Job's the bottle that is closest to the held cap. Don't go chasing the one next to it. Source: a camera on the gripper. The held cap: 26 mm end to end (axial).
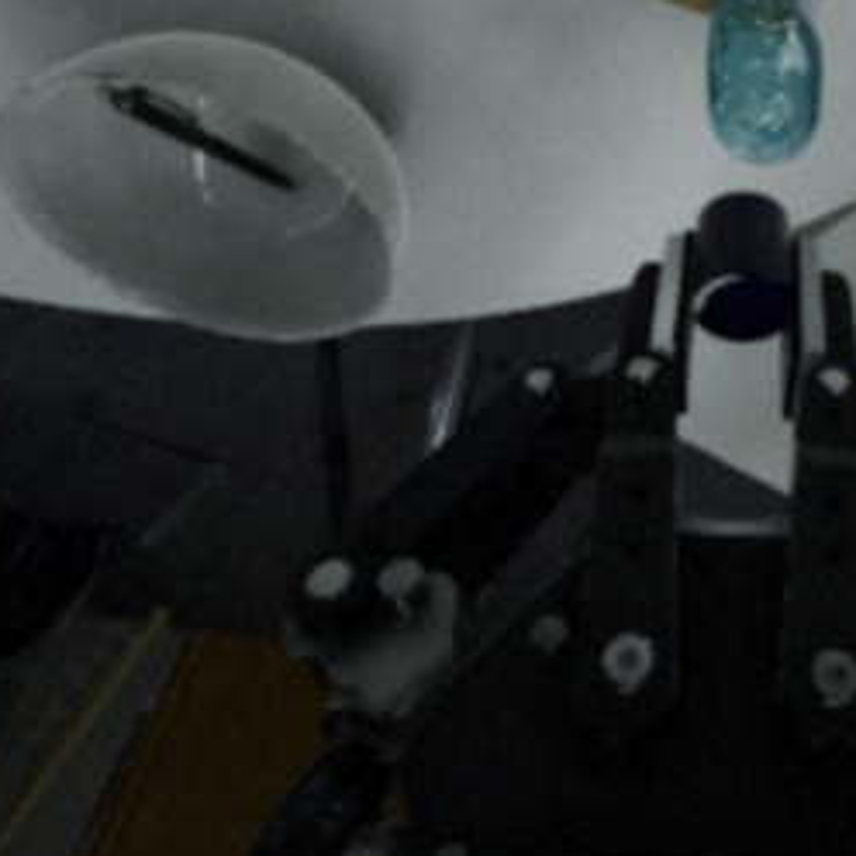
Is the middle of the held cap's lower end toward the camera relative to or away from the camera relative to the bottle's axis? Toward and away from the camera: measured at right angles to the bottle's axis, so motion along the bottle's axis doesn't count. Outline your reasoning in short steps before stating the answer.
Leading end at (743, 226), bottle at (761, 100)
Gap along the axis ≈ 39.3 mm
Pushed straight on, it lands at (745, 125)
Its miss has a component of 24.4 px away from the camera
Scale that way ≈ 3.13 px/mm
Offset = 24.4 / 3.13 = 7.8 mm
Final answer: Away
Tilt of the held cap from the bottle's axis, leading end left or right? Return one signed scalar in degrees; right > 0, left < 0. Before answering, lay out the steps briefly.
Leading end at (743, 226)
20 mm back along its center line: (743, 288)
If it were straight, that would be at (741, 290)
The difference has a component of 1.6 px right
At about 4.54 px/mm, that's 1.6 / 4.54 = 0.4 mm
Its back end leans asin(0.4 / 20) = 1° that way, so its leading end points left
Final answer: -1
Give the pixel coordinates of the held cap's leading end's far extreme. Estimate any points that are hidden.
(743, 260)
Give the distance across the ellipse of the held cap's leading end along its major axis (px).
94
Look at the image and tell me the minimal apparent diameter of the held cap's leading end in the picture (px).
70
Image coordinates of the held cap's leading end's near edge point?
(743, 190)
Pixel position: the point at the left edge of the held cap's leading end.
(696, 226)
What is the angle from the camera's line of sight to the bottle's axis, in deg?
35
